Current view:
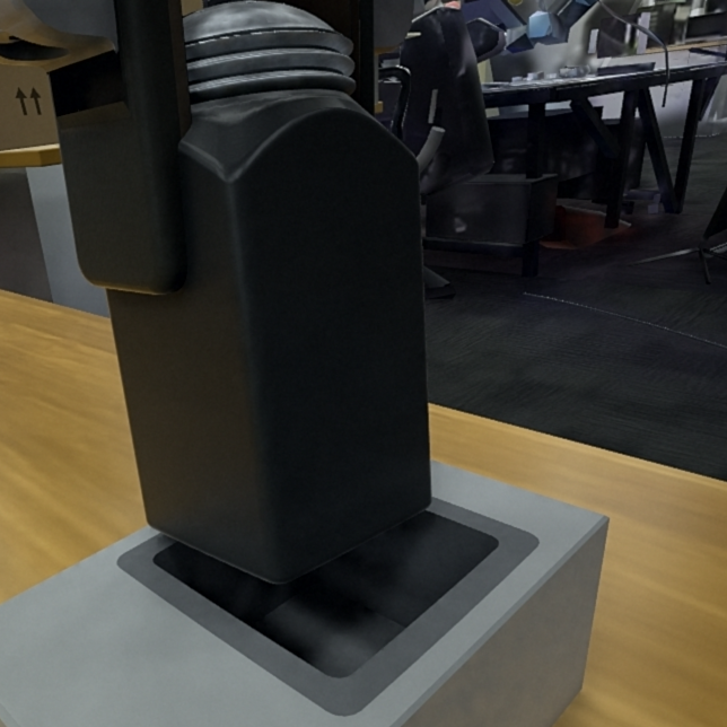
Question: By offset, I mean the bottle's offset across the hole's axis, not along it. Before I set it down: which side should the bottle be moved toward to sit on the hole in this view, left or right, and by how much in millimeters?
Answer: Right, 5.3 millimeters
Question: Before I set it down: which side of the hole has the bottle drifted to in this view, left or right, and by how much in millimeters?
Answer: Left, 5.3 millimeters
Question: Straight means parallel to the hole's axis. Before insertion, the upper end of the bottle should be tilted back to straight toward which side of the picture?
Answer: Right
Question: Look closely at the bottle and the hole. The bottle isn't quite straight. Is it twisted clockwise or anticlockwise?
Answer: clockwise
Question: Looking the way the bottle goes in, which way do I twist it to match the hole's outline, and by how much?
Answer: Counterclockwise, 3°
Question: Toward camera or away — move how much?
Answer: 4.5 mm toward the camera.
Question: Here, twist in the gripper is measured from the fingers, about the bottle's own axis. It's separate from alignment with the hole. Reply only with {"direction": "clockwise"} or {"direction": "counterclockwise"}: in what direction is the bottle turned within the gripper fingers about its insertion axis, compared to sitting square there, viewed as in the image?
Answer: {"direction": "clockwise"}
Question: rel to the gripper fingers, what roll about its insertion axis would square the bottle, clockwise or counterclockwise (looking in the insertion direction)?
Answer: counterclockwise
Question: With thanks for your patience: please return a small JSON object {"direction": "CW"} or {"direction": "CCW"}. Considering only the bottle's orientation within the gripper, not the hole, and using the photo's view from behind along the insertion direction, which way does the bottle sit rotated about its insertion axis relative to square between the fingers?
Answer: {"direction": "CW"}
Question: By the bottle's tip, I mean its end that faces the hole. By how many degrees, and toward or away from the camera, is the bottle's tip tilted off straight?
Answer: 9 degrees, toward the camera.
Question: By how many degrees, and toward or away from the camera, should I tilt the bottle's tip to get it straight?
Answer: 9 degrees, away from the camera.
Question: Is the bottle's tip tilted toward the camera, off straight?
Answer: Yes.
